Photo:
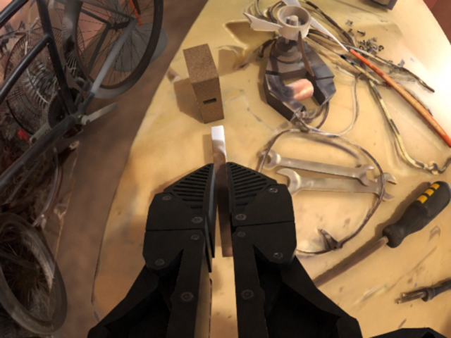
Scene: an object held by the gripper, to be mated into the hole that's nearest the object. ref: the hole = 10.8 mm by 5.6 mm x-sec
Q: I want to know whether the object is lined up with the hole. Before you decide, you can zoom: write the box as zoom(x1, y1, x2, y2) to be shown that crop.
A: zoom(160, 70, 270, 180)
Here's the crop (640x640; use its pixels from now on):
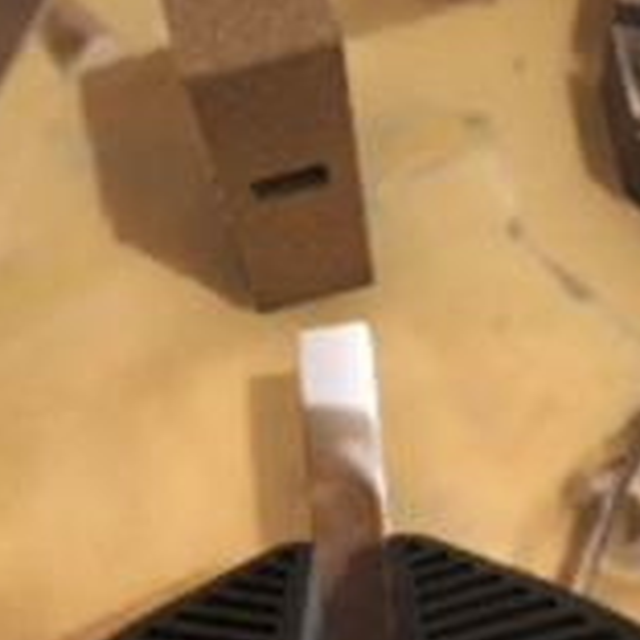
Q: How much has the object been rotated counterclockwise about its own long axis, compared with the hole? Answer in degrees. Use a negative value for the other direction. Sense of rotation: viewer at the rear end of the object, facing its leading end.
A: +7
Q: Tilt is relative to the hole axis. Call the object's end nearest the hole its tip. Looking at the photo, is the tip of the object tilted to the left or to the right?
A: To the right.
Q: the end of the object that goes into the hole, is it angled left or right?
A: right
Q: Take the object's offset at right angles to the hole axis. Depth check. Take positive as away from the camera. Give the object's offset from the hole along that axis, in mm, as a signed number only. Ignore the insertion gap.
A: +6.3
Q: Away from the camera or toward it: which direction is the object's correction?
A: Toward the camera.
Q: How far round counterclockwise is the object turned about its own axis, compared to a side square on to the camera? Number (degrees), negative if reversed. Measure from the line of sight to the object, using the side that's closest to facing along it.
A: +10
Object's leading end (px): (332, 333)
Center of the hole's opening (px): (289, 183)
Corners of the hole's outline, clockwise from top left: (247, 183), (326, 162), (330, 184), (253, 204)
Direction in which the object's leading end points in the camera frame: [-0.09, -0.97, 0.24]
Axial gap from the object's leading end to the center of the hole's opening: 20.4 mm
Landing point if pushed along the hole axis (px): (295, 206)
